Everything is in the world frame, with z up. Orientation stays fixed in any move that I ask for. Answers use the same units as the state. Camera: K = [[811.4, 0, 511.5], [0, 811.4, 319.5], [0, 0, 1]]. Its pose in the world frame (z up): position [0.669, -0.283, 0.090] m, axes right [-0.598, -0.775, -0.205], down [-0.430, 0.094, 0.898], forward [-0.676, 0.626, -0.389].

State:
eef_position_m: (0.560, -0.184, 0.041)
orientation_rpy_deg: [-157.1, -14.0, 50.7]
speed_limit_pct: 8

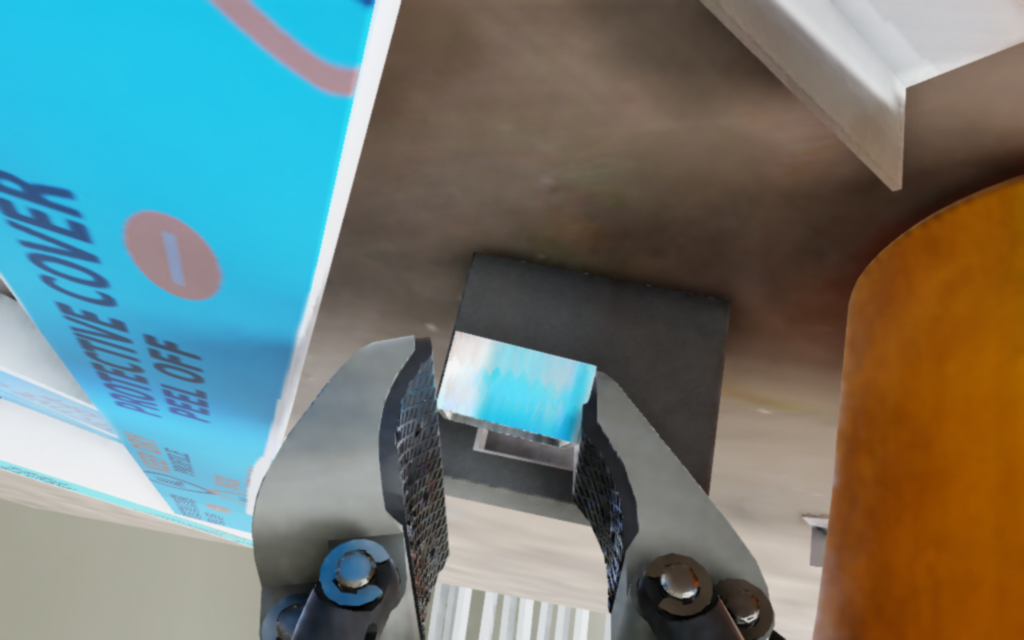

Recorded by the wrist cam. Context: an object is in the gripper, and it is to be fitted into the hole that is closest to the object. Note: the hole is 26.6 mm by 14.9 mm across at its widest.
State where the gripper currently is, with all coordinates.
(0.560, -0.184, 0.041)
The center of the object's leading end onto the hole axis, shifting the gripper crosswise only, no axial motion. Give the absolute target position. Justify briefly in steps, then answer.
Now at (0.560, -0.184, 0.041)
Move by (-0.004, -0.006, -0.001)
x: 0.560 - 0.004 = 0.556
y: -0.184 - 0.006 = -0.190
z: 0.041 - 0.001 = 0.040
So: (0.556, -0.190, 0.040)
